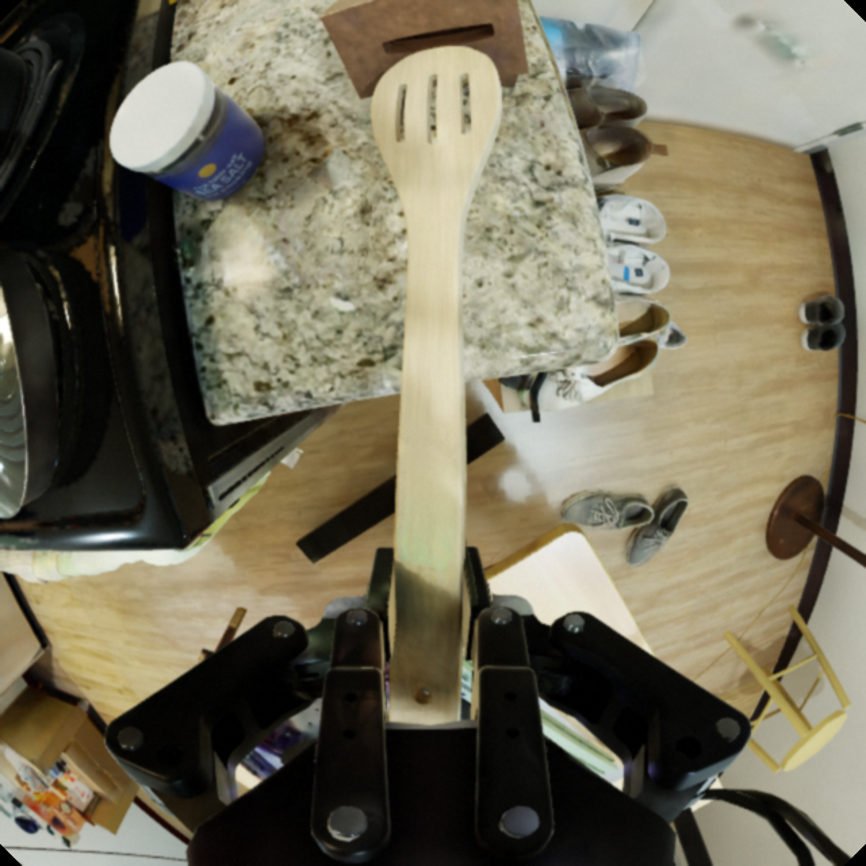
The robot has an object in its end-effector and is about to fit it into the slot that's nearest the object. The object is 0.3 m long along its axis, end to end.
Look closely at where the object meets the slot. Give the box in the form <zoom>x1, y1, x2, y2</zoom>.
<zoom>270, 0, 670, 400</zoom>
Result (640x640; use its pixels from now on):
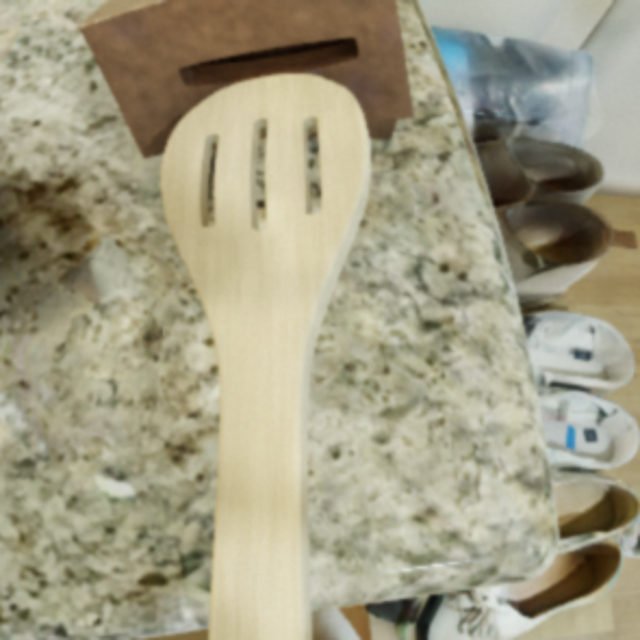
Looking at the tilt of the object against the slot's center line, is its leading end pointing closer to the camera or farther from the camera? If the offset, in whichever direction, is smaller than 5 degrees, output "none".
closer
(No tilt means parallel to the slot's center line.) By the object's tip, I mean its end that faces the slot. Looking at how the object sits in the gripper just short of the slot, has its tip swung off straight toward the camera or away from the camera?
Its tip has swung 11° toward the camera.
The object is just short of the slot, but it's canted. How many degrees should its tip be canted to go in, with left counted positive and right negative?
-7°
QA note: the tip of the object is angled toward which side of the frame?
Left
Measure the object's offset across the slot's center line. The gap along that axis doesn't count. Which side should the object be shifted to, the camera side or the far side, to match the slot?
The camera side, 5 mm.
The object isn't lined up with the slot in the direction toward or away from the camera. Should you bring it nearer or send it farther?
Nearer
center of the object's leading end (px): x=267, y=81
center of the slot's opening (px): x=268, y=63
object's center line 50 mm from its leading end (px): x=265, y=177
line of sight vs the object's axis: 34 degrees
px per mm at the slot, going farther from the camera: 2.6
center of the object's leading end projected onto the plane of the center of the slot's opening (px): x=268, y=76
